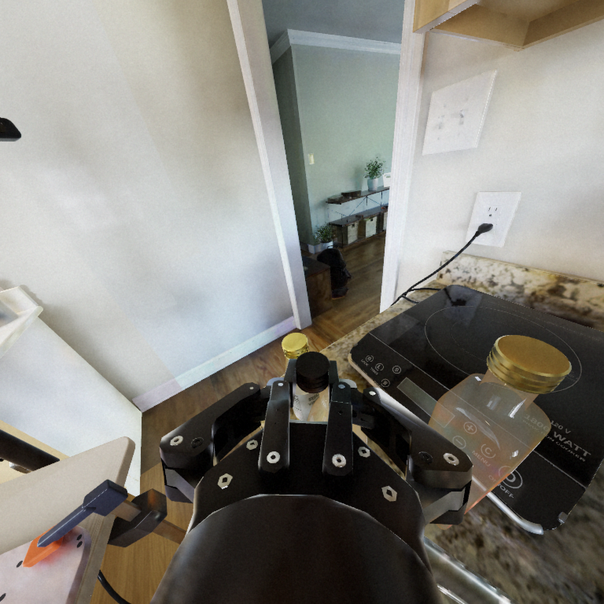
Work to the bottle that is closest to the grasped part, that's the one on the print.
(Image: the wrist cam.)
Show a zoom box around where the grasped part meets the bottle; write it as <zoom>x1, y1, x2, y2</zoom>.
<zoom>250, 330, 360, 440</zoom>
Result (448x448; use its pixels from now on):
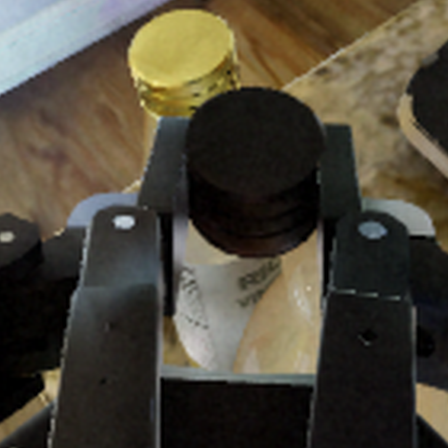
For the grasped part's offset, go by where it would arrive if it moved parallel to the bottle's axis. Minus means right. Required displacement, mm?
-15.7 mm
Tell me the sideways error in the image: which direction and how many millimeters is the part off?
Left, 15.7 mm
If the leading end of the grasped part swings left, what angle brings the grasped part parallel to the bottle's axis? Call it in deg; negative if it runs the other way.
-6
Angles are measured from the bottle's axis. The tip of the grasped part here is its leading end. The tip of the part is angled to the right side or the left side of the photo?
It is angled to the left side.
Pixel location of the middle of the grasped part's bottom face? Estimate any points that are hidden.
(254, 196)
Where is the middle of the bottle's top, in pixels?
(334, 251)
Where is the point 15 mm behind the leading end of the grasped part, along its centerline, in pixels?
(254, 148)
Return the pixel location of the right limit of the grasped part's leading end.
(324, 191)
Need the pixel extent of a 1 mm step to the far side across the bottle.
4.1
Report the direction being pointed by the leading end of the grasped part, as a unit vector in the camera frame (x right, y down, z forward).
[0.04, 0.84, 0.53]
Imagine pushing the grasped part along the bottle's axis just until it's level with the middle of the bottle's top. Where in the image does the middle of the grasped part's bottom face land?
(267, 262)
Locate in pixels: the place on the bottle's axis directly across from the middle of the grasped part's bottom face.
(327, 184)
